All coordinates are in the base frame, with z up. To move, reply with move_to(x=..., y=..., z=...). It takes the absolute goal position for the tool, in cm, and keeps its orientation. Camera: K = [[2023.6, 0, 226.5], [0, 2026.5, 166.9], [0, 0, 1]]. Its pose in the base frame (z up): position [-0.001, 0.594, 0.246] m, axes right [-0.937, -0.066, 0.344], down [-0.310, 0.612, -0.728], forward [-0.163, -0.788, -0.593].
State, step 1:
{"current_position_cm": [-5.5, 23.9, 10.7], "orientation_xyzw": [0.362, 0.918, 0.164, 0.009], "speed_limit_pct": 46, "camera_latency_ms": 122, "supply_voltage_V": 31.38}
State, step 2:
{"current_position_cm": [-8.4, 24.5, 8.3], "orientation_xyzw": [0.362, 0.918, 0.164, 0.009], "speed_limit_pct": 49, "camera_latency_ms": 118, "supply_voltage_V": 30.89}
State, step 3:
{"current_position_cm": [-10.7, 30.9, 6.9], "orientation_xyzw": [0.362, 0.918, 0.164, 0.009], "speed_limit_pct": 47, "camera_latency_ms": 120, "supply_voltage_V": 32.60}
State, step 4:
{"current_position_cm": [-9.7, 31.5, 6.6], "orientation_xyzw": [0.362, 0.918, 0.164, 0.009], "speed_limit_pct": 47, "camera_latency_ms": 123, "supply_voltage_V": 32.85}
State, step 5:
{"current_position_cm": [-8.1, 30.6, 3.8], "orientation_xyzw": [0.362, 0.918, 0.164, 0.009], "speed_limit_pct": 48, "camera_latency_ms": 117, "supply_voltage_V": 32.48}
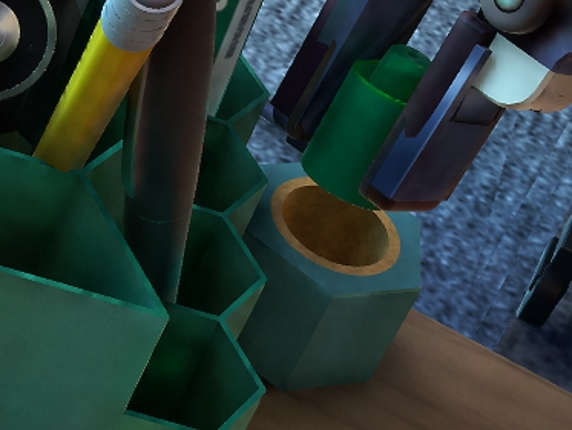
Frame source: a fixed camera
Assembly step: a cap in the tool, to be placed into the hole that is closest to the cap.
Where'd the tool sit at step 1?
[-5.5, 23.9, 10.7]

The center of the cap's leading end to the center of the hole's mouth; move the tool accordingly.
move_to(x=-8.3, y=30.5, z=2.7)
